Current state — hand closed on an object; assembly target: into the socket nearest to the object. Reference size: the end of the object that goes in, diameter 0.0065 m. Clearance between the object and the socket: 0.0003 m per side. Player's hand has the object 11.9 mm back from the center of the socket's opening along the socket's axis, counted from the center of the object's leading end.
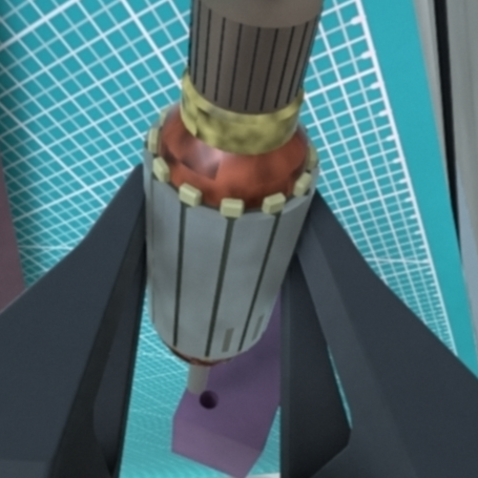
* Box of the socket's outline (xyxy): [199, 390, 218, 409]
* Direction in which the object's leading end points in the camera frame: [-0.10, 0.47, 0.87]
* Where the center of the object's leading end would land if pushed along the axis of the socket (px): (194, 398)
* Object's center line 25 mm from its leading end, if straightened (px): (200, 355)
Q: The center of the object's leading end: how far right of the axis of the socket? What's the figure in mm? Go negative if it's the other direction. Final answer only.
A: -5.3
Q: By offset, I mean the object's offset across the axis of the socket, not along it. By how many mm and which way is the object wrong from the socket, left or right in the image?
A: 5.3 mm left
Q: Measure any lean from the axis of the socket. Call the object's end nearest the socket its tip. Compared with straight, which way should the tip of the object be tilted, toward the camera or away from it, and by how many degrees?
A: Away from the camera, 4°
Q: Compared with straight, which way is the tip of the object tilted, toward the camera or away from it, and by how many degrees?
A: Toward the camera, 4°
